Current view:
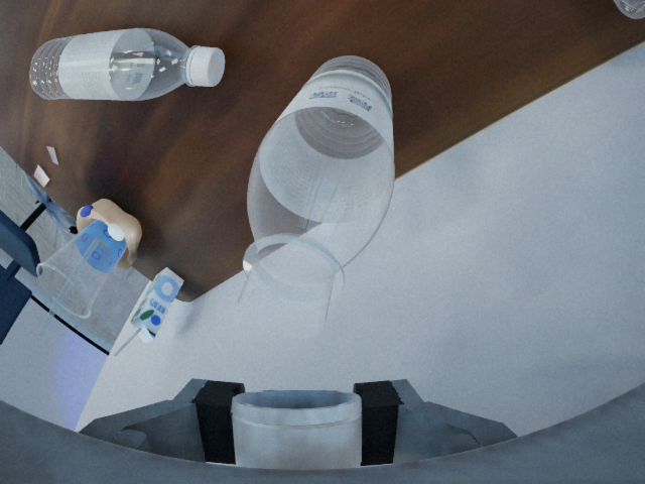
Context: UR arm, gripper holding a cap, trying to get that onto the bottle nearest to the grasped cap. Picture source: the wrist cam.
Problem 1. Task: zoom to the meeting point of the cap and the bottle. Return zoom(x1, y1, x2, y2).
zoom(110, 114, 480, 484)
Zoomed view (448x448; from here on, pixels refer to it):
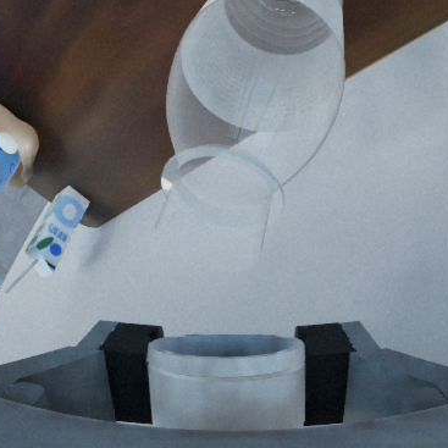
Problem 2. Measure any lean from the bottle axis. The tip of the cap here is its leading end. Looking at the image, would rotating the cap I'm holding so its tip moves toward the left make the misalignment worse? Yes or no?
Yes
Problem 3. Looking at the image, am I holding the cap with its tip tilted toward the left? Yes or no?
Yes
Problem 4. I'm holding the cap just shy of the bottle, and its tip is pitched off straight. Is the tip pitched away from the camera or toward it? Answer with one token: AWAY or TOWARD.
TOWARD
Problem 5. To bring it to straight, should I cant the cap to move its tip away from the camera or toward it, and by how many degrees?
Tip away from the camera, 25°
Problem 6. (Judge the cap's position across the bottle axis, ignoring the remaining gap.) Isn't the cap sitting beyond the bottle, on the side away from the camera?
No
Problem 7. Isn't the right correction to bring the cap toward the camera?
No
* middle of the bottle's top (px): (220,198)
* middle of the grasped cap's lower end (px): (226,343)
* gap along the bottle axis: 38.1 mm
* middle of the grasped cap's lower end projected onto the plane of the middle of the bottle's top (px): (258,198)
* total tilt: 29°
